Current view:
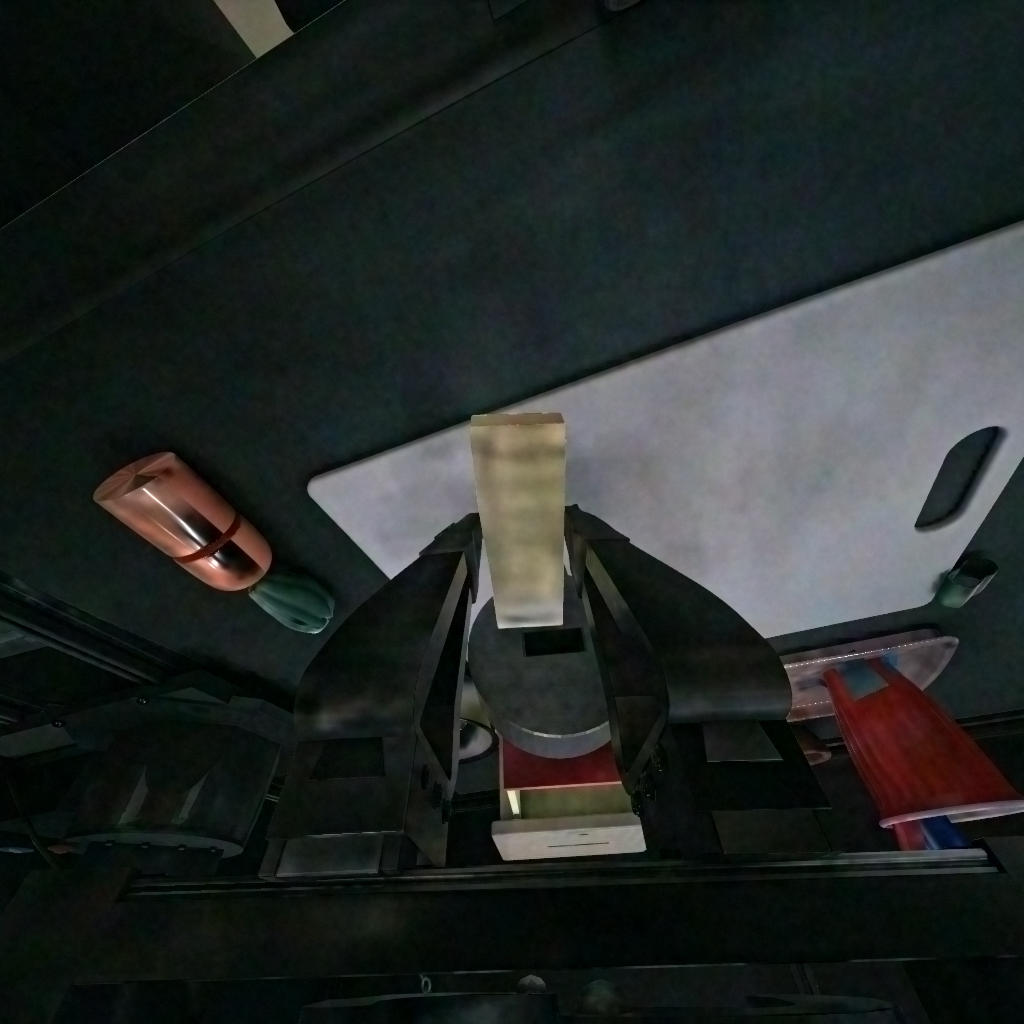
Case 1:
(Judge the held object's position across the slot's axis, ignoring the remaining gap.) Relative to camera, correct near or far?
Far
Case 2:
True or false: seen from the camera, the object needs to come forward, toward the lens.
False
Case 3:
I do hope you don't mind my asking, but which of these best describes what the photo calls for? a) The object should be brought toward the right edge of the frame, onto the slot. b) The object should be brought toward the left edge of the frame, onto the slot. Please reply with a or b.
a
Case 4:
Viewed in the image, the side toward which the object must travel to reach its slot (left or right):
Right
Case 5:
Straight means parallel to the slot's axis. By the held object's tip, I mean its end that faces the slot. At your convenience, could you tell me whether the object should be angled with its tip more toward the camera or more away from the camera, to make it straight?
Away
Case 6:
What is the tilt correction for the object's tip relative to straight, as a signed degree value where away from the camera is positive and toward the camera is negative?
+11.3°
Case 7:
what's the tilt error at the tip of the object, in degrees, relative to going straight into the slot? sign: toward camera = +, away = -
+11.3°
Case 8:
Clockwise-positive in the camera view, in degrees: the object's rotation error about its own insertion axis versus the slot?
1.8°
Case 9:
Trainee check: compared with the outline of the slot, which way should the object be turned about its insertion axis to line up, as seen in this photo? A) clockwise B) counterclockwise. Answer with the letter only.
B
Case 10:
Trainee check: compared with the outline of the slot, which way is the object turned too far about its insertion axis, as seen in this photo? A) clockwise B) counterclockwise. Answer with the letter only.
A
